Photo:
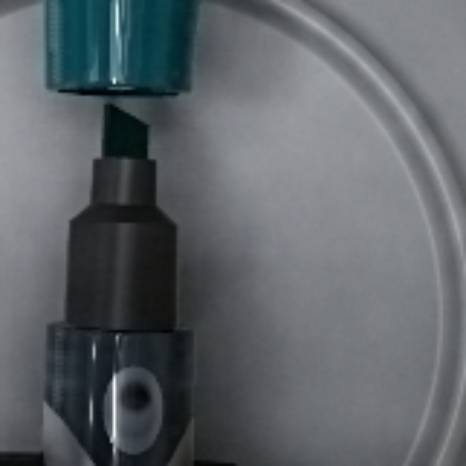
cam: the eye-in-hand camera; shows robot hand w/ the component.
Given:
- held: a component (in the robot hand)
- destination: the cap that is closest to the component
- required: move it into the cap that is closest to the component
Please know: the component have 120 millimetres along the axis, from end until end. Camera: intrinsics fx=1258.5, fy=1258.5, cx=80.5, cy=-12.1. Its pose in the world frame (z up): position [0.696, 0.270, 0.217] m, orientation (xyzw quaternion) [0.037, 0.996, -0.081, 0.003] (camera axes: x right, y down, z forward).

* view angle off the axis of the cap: 86 degrees
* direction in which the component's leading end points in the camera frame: [0.03, -0.98, 0.19]
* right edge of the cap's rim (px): (180, 94)
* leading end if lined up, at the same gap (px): (118, 103)
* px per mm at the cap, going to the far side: 0.6
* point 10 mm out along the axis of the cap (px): (115, 183)
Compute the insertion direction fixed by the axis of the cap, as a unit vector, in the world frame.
[-0.11, -0.99, 0.02]
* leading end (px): (119, 104)
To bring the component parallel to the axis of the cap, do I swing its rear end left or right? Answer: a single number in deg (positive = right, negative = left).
0
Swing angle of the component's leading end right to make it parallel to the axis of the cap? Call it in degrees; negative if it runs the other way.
0
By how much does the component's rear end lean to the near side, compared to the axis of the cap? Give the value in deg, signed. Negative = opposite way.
3
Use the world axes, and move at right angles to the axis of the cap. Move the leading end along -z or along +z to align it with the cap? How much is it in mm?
Unclear from this view: somewhere between 4.0 mm -z and 17.0 mm +z. I'd look again from closer, or from another side.
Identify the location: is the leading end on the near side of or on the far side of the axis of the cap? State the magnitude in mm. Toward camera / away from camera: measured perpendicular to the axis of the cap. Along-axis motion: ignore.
Can't tell exactly from this view: probably between 6.0 mm to the near side and 16.0 mm to the far side. I'd look again from closer, or from another side.
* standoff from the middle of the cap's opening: 1.2 mm
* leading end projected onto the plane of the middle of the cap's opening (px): (119, 94)
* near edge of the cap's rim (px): (118, 88)
